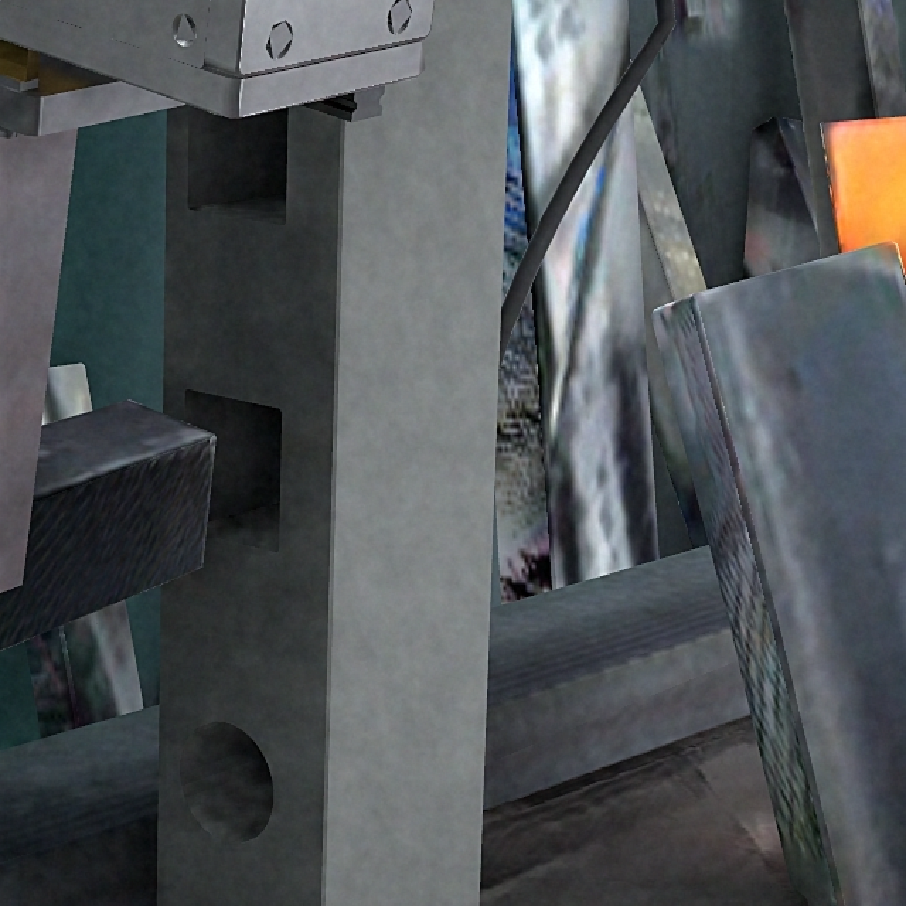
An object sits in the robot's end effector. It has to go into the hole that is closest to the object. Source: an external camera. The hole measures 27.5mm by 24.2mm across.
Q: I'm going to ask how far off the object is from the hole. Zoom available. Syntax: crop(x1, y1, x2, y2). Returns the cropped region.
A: crop(40, 250, 440, 650)
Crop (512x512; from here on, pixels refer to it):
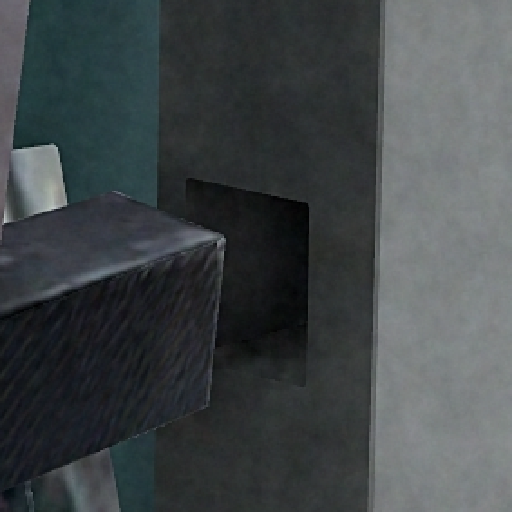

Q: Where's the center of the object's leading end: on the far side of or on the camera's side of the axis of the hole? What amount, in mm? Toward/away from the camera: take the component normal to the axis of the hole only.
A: 0 mm

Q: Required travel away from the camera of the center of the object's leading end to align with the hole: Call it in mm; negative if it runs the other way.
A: 0

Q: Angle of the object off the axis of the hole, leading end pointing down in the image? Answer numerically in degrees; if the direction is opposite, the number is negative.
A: -4

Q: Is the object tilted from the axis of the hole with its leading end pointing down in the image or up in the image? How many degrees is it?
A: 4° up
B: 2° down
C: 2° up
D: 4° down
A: A

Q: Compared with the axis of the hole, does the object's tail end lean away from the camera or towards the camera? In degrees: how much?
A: away, 1°

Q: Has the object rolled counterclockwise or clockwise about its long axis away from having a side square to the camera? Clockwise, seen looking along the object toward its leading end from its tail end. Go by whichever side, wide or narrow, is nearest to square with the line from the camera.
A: clockwise

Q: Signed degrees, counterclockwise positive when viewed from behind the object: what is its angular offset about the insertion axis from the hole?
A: -10

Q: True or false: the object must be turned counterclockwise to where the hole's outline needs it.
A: True

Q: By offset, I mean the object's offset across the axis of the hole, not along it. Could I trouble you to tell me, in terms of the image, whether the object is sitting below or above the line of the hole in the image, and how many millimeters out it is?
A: Above, 1 mm

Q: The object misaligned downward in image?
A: No
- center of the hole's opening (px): x=245, y=281
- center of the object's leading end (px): x=163, y=297
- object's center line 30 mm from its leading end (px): x=16, y=349
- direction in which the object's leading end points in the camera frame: [0.61, -0.23, 0.76]
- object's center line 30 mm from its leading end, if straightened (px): x=15, y=335
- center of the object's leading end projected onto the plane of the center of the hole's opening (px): x=245, y=277
